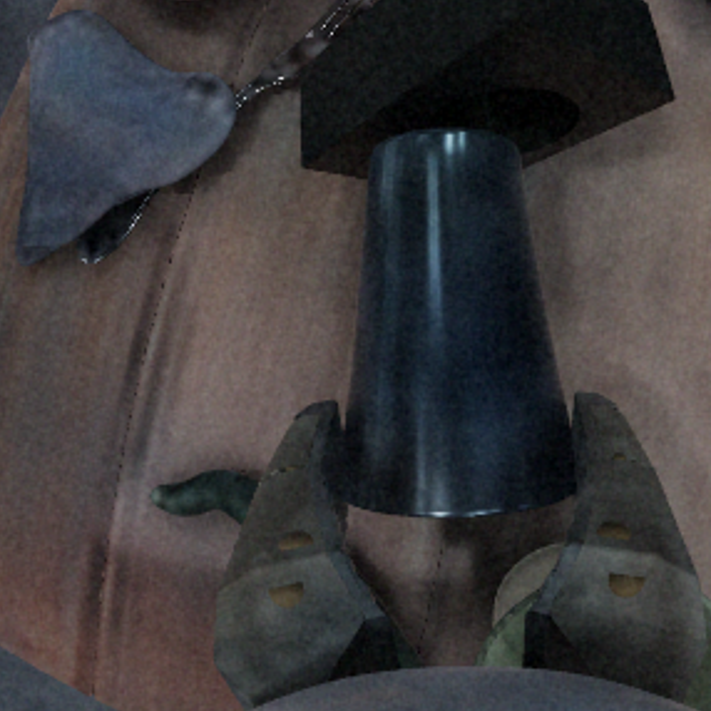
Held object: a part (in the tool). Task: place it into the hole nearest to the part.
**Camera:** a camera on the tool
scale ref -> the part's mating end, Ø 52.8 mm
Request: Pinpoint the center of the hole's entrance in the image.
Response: (500, 127)
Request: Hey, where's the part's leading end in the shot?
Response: (445, 150)
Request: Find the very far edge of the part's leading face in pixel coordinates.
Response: (451, 171)
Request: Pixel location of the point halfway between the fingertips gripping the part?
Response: (457, 427)
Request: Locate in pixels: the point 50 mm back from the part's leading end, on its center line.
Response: (449, 306)
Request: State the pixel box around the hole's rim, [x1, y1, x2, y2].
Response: [420, 87, 579, 159]
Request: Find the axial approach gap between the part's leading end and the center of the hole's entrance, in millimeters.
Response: 6.8 mm
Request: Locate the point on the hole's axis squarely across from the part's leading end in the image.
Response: (503, 146)
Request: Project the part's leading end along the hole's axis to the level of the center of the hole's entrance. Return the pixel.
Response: (442, 131)
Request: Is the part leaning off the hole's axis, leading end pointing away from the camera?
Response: no
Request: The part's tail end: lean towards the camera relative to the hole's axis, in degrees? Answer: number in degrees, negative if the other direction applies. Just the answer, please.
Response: -4
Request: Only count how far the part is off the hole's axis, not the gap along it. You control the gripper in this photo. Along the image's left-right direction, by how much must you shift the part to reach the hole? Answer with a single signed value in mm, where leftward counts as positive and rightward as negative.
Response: -19.0 mm
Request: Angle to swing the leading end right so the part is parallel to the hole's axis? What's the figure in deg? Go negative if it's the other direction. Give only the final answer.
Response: -5
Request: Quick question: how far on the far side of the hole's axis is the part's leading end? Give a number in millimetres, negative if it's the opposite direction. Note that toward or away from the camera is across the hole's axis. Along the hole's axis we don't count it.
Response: -2.7
